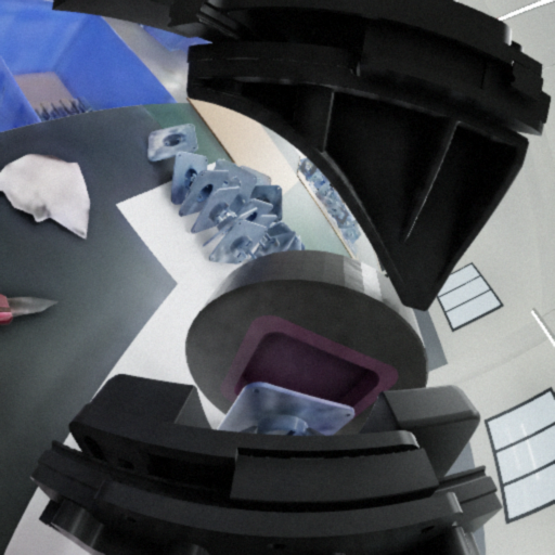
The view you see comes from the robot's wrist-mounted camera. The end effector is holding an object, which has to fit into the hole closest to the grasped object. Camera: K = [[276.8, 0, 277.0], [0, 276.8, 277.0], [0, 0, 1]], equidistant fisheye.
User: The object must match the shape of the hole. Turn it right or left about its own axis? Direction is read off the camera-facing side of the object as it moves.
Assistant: left
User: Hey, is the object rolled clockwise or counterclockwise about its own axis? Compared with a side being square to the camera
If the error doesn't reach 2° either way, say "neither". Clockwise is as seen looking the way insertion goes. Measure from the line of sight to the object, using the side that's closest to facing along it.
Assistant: clockwise
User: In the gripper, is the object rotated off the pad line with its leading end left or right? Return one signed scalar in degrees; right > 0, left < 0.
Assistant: -1
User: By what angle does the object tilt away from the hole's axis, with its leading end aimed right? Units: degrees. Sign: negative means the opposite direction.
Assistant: -10
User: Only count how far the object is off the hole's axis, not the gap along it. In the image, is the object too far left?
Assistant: Yes
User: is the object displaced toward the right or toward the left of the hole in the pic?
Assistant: toward the left
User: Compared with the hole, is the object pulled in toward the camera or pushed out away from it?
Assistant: Pushed out
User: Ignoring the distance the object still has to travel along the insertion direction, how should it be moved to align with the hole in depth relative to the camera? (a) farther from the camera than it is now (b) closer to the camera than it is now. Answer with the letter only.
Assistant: b
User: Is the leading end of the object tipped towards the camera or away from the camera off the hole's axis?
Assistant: away
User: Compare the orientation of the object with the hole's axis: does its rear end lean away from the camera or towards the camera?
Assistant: towards
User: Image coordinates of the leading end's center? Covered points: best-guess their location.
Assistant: (282, 424)
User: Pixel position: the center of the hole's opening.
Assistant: (301, 389)
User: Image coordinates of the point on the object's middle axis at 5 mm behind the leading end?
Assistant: (282, 431)
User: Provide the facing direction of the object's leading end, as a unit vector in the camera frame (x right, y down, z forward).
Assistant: [0.03, -0.48, 0.88]
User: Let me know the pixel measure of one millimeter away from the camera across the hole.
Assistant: 1.0
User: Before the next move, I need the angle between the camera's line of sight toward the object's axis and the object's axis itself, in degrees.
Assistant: 59
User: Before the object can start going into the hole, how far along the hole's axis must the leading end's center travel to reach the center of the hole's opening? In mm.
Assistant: 14 mm
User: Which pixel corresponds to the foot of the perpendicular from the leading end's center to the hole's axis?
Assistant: (297, 409)
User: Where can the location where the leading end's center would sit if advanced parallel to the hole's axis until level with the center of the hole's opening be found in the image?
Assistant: (286, 405)
